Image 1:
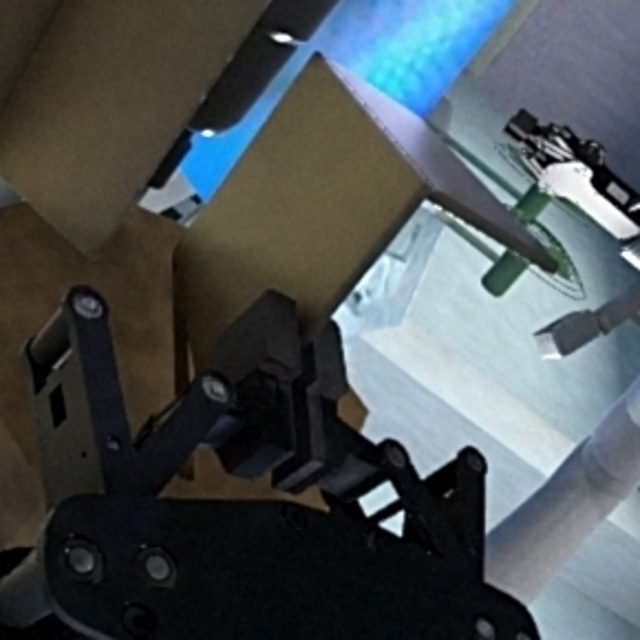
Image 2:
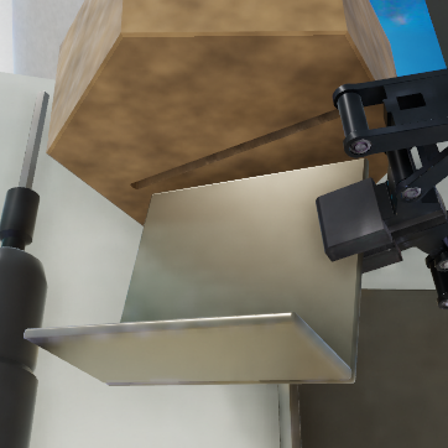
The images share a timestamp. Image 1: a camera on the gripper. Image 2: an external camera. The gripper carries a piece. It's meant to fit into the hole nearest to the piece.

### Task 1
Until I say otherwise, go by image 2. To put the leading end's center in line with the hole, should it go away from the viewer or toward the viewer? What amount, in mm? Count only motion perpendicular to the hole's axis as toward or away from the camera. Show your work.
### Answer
Image 2: leading end at (252, 178), hole at (230, 151)
Image 1: leading end at (190, 335), hole at (181, 349)
Let g be the gap along the axis, d the offset away from image 2's camera, and s the offset to the right in image 2
s ≈ 6.6 mm
In image 2 it looks 9.0 mm out along the axis: 0.8 g + 0.6 d - 0.01 s = 9.0
In image 1 it looks -0.3 mm across the axis (right is positive): -1.0 d + 0.03 s = -0.3
Solving: g = 11.0 mm, d = 0.5 mm
Answer: toward, 0.5 mm

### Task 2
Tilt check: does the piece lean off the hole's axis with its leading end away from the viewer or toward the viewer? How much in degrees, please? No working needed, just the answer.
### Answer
toward, 1 deg

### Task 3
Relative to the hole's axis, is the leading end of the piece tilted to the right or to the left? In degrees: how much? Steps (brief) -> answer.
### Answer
Leading end at (252, 178)
50 mm back along its center line: (229, 318)
If it were straight, that would be at (260, 318)
The difference has a component of 31.4 px to the left
At about 3.4 px/mm, that's 31.4 / 3.4 = 9.2 mm
Its back end leans asin(9.2 / 50) = 11° that way, so its leading end points to the right
Answer: right, 11 deg

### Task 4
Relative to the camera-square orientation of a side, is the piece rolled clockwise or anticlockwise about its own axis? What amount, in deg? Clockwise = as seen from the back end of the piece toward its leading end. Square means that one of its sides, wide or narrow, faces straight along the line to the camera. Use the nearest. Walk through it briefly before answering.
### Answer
Across its leading end, its midline runs from (155, 194) to (365, 159)
Square to the camera, that would run from (136, 159) to (368, 197)
So it's rolled about 32° anticlockwise
Answer: anticlockwise, 32 deg

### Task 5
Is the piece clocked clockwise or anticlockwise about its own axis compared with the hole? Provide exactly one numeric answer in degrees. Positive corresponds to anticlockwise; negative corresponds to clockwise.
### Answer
-1
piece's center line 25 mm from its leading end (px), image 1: (248, 259)
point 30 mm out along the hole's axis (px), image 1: (241, 273)
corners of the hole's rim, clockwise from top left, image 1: (172, 245), (185, 250), (194, 482), (177, 478)
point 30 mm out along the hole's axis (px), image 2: (234, 227)
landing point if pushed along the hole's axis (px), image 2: (250, 151)
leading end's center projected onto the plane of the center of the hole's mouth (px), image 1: (169, 361)
